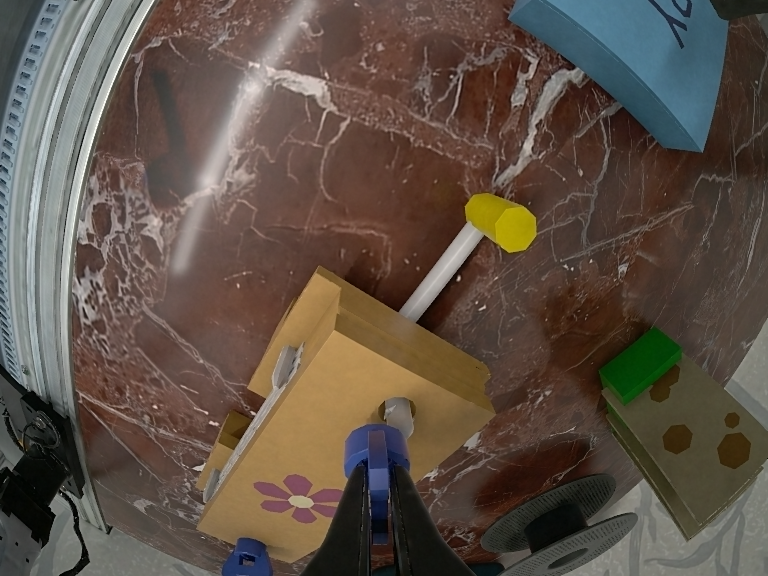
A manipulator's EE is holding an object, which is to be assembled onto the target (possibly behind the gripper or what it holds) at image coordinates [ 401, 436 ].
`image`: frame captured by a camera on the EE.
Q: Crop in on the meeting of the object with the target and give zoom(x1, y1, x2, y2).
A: zoom(310, 390, 430, 510)
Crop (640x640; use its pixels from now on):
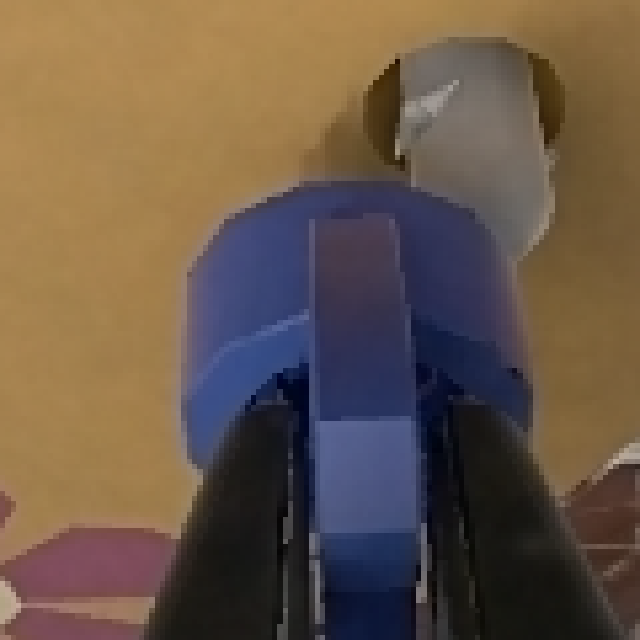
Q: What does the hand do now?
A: Swing the object's back end 5.4 degrees away from the viewer, pivoting on its leading end. Move the object 9.1 mm to the right and 2.3 mm toward the viewer. Then slide it straight on.
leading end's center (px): (351, 294)
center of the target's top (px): (488, 248)
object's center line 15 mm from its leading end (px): (360, 465)
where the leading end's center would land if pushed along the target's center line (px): (351, 282)
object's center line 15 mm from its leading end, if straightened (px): (361, 478)
